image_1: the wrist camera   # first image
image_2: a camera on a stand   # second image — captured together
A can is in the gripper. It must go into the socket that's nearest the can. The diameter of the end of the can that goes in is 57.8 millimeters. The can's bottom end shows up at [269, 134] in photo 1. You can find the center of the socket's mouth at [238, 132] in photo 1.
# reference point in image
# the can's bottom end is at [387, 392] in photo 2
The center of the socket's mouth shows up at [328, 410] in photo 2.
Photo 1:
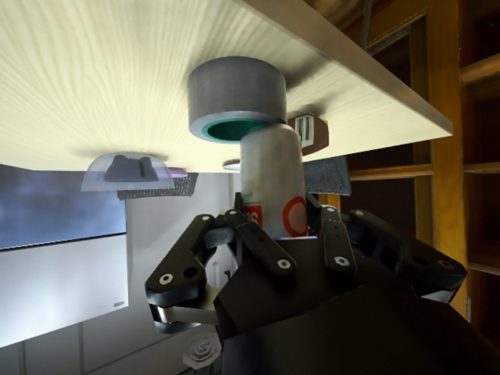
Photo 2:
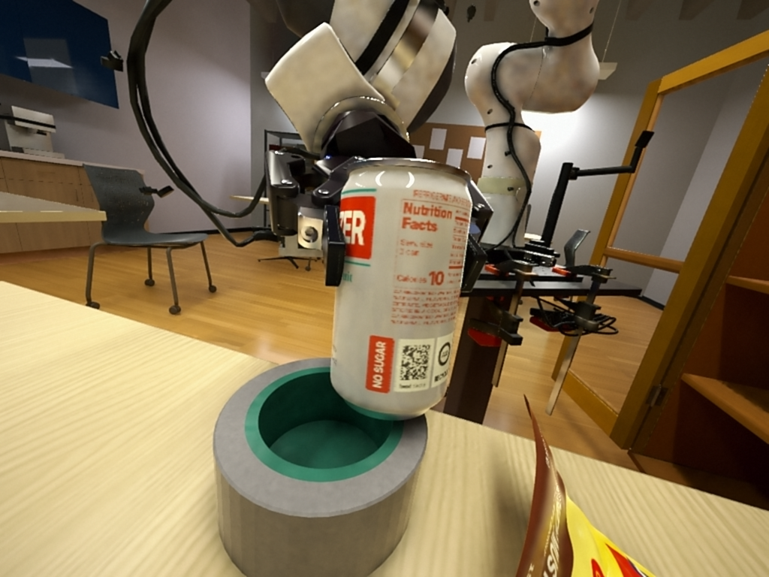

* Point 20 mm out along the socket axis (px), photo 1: [239, 152]
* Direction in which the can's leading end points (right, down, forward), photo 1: [-0.03, -0.99, 0.13]
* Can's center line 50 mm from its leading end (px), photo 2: [396, 296]
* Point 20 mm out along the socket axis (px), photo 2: [332, 373]
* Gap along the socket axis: 4.3 mm
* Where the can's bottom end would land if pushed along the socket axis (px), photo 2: [386, 399]
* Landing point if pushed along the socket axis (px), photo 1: [269, 130]
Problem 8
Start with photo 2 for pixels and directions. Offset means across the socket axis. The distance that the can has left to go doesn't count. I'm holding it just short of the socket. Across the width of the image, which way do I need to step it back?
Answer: To the left.
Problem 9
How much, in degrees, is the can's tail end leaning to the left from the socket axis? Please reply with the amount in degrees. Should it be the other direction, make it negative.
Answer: +3
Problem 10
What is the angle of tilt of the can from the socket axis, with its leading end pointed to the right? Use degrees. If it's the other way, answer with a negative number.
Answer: +3
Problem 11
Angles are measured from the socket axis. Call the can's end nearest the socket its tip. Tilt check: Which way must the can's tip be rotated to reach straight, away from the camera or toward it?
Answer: The tip must be rotated 7° away from the camera.
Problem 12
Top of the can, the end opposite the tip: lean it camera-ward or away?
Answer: Camera-ward
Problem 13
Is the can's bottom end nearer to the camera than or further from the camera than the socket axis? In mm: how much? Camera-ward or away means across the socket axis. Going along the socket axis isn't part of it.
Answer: Further, 11.9 mm
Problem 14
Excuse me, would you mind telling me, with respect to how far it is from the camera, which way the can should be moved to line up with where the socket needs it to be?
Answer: Nearer the camera
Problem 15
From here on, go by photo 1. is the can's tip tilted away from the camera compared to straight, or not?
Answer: yes
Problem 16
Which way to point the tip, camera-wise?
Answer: Toward the camera.
